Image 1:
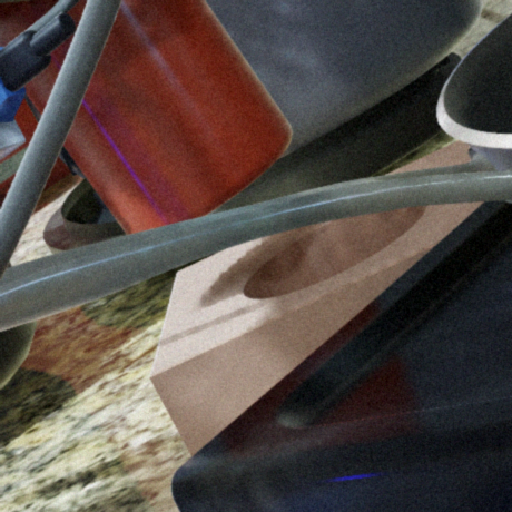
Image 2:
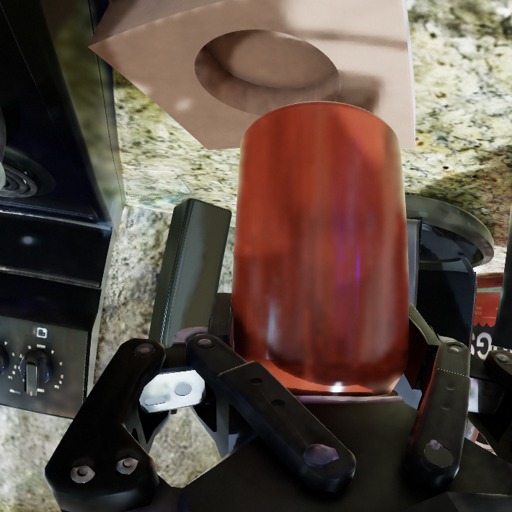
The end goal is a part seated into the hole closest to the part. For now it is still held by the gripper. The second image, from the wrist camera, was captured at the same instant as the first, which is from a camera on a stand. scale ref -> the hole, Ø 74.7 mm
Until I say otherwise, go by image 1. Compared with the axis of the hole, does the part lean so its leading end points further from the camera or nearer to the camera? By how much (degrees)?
2° nearer

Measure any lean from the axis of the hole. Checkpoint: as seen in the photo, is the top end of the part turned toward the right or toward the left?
left

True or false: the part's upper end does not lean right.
true

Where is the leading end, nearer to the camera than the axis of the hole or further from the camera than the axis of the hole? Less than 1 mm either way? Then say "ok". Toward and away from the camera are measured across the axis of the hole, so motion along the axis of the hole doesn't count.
further

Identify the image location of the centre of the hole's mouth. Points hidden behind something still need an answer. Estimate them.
[334, 247]

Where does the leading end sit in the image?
[216, 190]

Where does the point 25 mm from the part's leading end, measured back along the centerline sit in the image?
[177, 135]

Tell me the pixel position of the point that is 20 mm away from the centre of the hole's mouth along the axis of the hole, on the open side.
[310, 199]

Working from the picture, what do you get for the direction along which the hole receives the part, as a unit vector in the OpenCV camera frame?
[0.43, 0.86, 0.26]

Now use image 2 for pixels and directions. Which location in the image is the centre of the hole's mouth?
[266, 79]

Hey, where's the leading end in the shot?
[320, 143]

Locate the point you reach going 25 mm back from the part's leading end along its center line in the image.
[321, 191]

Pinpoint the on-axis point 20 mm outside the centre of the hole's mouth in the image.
[260, 110]

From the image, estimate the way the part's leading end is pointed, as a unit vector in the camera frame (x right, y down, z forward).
[0.04, -1.00, 0.08]

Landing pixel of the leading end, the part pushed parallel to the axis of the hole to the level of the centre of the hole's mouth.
[327, 82]

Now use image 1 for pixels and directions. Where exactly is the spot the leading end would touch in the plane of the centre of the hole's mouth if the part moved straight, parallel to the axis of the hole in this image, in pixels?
[261, 277]

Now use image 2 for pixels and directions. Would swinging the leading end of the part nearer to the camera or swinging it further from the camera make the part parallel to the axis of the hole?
nearer

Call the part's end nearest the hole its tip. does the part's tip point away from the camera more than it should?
yes
